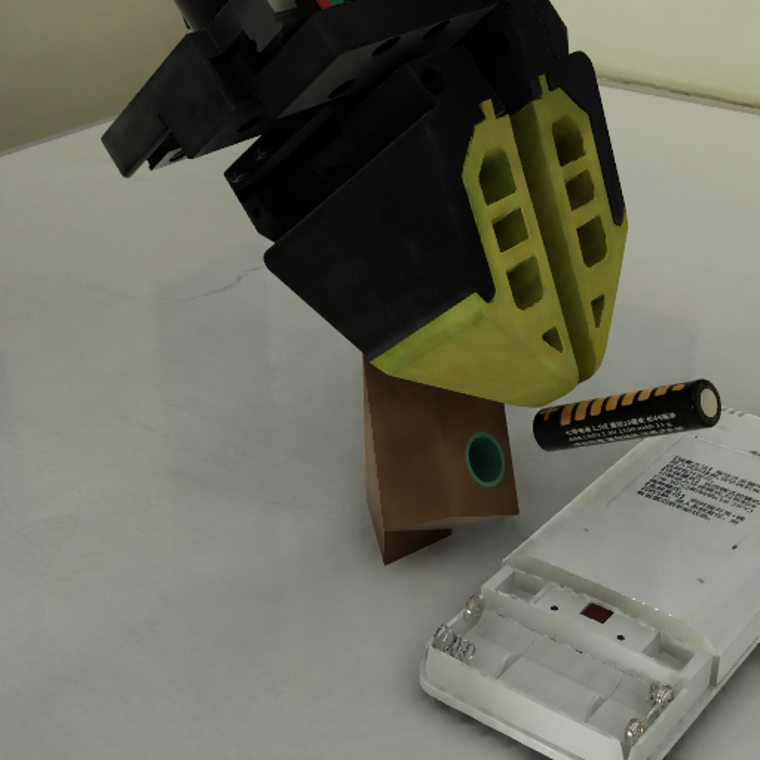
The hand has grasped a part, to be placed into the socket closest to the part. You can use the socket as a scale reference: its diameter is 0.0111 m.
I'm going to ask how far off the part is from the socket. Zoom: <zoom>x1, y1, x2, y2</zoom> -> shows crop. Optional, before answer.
<zoom>430, 240, 760, 570</zoom>
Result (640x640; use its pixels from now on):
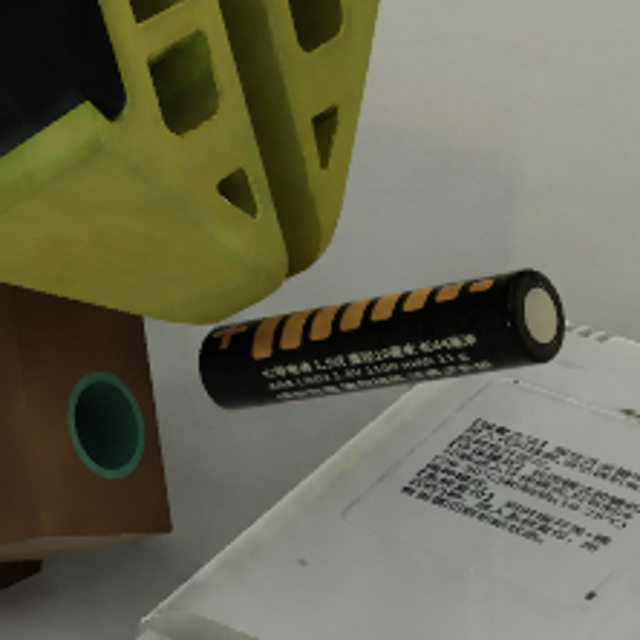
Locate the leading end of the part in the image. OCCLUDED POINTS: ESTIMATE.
(217, 370)
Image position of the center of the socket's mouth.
(106, 425)
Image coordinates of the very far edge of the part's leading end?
(243, 363)
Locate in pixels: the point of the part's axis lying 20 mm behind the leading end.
(353, 347)
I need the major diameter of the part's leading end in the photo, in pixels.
85
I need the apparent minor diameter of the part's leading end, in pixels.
55
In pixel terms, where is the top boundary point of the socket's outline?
(95, 381)
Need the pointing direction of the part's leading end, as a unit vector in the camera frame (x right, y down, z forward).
[-0.67, 0.16, 0.72]
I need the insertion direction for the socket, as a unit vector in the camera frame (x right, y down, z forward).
[-0.65, 0.22, 0.72]
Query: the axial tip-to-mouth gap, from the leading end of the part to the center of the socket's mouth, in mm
19.3
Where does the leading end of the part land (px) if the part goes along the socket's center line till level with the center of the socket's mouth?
(101, 401)
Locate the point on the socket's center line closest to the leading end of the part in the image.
(223, 395)
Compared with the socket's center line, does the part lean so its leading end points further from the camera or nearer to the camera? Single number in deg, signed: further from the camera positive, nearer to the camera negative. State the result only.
0
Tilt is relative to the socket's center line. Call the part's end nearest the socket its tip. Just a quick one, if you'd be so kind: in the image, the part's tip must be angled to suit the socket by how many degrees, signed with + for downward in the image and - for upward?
+4°
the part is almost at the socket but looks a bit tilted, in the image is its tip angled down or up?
its tip is angled up.
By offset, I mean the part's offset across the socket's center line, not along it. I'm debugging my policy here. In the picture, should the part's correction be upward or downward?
Downward
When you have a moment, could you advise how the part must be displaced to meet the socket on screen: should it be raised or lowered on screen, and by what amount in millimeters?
Lowered, 3.0 mm
